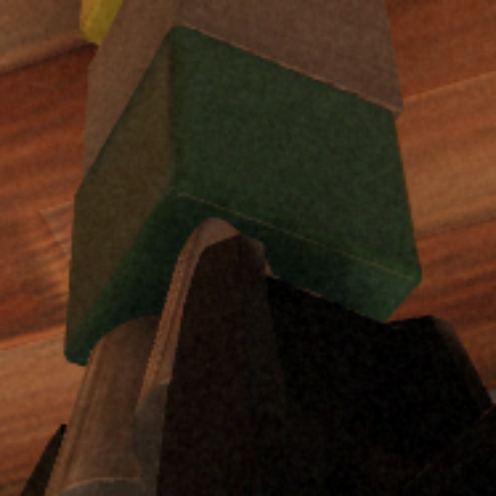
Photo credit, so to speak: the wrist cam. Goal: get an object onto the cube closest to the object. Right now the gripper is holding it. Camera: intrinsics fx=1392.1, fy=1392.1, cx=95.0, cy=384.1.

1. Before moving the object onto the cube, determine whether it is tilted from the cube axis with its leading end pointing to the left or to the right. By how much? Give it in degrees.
Right, 9°
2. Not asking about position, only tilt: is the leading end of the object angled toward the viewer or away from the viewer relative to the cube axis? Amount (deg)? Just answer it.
Away, 7°
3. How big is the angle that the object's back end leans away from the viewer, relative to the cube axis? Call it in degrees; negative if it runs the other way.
-7
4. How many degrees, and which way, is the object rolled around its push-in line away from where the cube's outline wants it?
6° clockwise.
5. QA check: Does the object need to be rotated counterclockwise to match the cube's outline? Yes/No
Yes
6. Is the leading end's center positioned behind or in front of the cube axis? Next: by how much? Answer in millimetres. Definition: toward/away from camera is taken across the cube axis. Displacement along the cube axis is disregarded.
In front, 0.4 mm
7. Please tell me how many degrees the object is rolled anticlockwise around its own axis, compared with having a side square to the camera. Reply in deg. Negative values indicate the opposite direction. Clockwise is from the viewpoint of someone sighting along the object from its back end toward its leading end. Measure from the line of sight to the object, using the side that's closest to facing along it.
-26
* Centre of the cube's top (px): (237, 323)
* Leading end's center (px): (239, 345)
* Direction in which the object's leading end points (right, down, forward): [0.21, -0.66, 0.72]
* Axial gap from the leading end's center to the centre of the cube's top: 3.6 mm
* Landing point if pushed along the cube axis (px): (238, 321)
